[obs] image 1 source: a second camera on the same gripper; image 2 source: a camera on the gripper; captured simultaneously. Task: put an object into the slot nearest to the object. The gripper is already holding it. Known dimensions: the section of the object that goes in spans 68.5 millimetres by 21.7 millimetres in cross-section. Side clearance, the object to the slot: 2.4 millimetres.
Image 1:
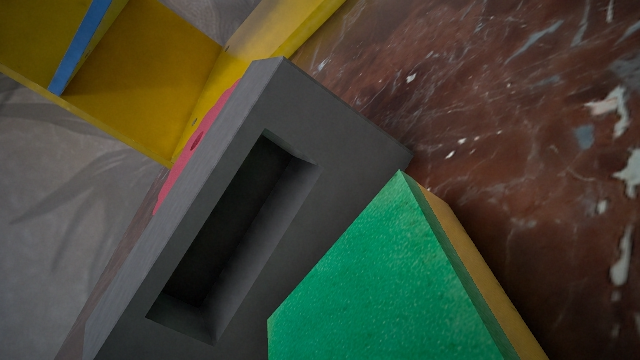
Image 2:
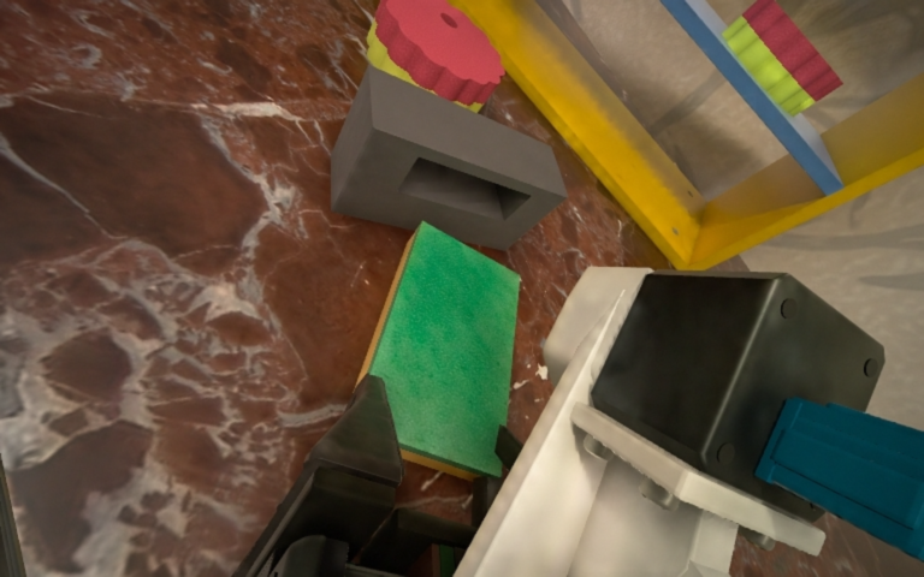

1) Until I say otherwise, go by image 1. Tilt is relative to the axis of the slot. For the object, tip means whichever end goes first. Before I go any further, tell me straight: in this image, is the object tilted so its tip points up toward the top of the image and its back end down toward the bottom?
Yes
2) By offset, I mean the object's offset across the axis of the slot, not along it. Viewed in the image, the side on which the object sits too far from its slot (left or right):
Right
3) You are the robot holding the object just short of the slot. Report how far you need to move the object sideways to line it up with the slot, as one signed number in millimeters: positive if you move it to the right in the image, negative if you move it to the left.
-33 mm
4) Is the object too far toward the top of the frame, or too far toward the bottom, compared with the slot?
Too far toward the bottom
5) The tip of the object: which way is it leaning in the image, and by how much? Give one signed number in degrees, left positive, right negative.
-13°
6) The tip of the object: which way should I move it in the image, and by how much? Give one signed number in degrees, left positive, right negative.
13°
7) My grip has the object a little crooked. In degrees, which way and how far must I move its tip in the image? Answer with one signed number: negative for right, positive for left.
13°
